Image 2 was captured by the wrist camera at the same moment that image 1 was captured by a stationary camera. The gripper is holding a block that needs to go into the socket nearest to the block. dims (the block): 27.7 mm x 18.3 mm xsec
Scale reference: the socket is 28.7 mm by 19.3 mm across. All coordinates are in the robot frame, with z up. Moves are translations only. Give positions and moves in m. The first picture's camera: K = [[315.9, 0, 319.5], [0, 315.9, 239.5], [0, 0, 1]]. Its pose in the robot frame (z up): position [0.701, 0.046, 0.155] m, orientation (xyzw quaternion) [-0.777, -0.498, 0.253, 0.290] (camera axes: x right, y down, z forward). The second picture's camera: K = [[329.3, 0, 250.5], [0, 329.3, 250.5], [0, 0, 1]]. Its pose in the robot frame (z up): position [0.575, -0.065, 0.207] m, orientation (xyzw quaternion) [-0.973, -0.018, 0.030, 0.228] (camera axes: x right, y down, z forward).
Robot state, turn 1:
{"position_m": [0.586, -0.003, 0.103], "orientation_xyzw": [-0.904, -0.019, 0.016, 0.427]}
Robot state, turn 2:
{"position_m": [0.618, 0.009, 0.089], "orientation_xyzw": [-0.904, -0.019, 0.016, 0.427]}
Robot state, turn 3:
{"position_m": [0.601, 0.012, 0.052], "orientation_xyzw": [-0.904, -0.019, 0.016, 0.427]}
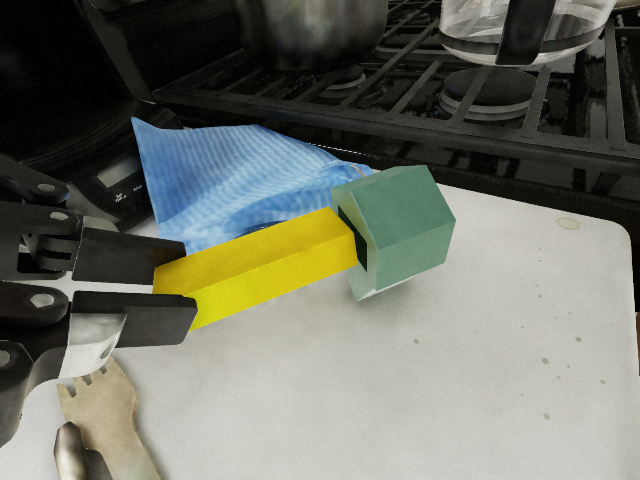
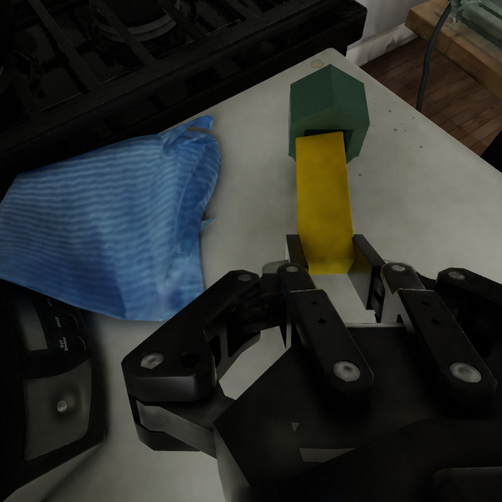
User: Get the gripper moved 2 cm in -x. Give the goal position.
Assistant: [0.581, 0.012, 0.052]
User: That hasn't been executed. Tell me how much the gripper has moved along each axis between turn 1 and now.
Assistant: [0.015, 0.015, -0.051]
